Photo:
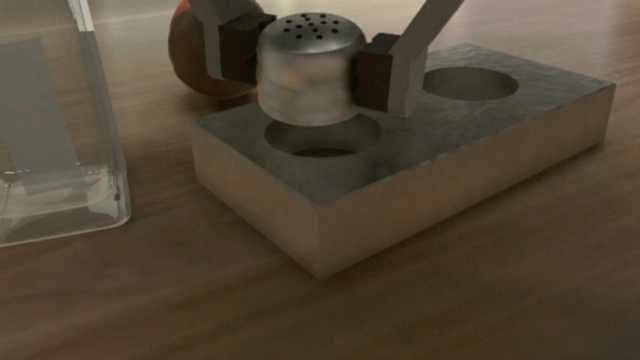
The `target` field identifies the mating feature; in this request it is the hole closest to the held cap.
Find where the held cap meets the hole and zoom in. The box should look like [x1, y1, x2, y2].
[180, 0, 440, 260]
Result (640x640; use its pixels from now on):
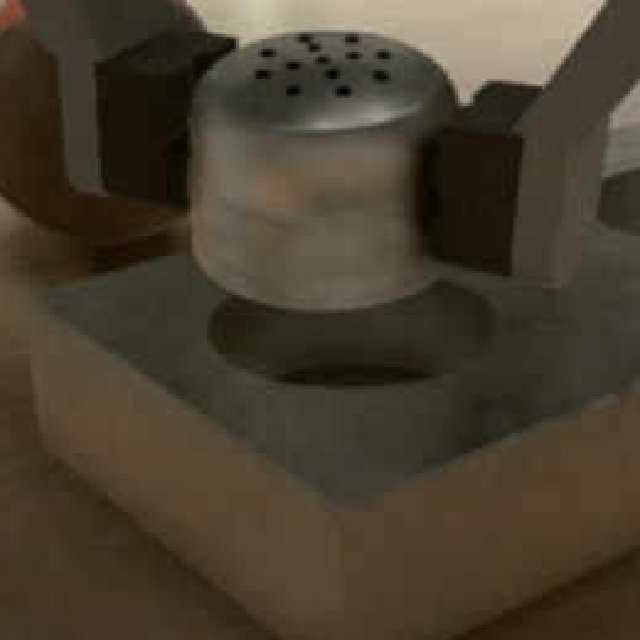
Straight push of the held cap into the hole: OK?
Not yet. Swing the held cap's top 10 deg away from the camera, pivoting on its bottom. Move the held cap 2.6 mm right and 12.4 mm toward the camera. Then push it straight in.
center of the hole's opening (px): (352, 322)
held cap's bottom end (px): (327, 234)
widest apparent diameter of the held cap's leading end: 271 px
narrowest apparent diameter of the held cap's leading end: 141 px
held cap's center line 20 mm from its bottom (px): (323, 80)
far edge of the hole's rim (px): (349, 267)
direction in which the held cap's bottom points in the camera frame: [0.02, 0.78, 0.63]
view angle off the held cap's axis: 59 deg
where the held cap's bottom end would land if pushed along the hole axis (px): (329, 281)
